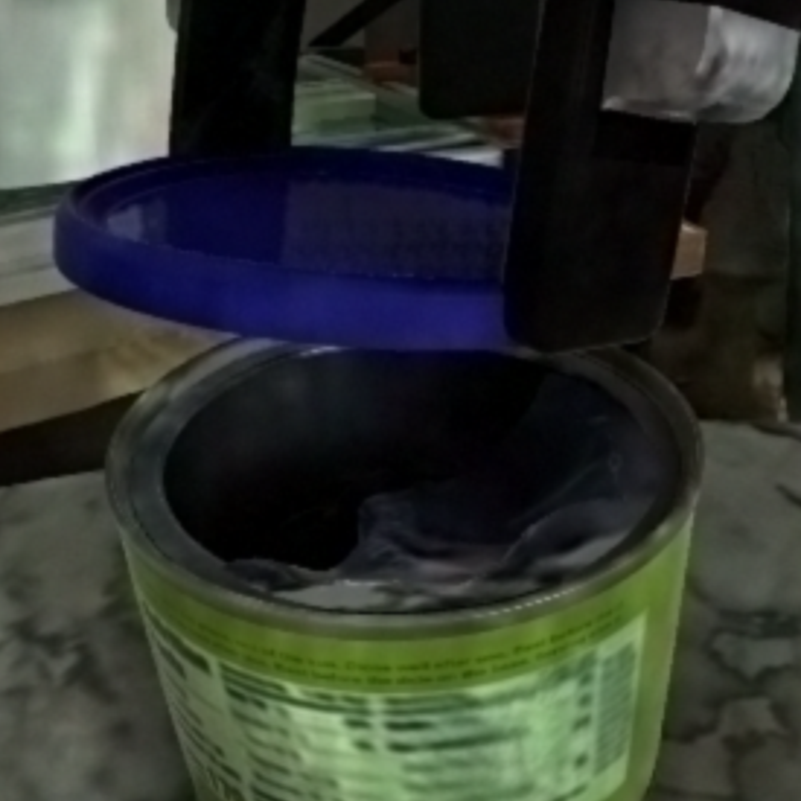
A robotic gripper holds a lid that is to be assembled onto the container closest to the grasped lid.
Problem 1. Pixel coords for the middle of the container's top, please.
[402, 420]
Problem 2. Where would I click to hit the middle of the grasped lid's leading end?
[361, 248]
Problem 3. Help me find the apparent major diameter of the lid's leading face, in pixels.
610
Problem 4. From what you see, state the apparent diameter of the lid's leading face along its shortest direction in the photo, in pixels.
164
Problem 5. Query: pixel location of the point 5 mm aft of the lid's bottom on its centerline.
[363, 214]
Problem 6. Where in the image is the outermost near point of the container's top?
[422, 623]
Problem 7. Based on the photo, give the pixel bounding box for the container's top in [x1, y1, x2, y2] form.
[105, 304, 704, 621]
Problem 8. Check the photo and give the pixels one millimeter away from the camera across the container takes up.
3.6
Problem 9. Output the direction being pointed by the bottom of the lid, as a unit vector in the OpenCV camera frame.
[-0.14, 0.91, 0.39]
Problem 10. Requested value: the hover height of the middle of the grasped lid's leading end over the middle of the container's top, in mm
20.3
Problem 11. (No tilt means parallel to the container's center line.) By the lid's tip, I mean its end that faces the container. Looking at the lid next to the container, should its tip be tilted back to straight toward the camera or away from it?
Its tip should be tilted back away from the camera.
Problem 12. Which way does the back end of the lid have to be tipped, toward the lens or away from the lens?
Toward the lens
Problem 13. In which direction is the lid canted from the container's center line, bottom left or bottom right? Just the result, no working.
left
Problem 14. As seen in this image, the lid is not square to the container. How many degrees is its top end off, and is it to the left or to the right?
6 degrees, to the right
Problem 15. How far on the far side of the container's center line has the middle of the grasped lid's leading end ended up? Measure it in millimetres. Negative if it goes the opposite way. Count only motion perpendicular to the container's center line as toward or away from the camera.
14.8
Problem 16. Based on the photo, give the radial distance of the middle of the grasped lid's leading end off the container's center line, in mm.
15.6
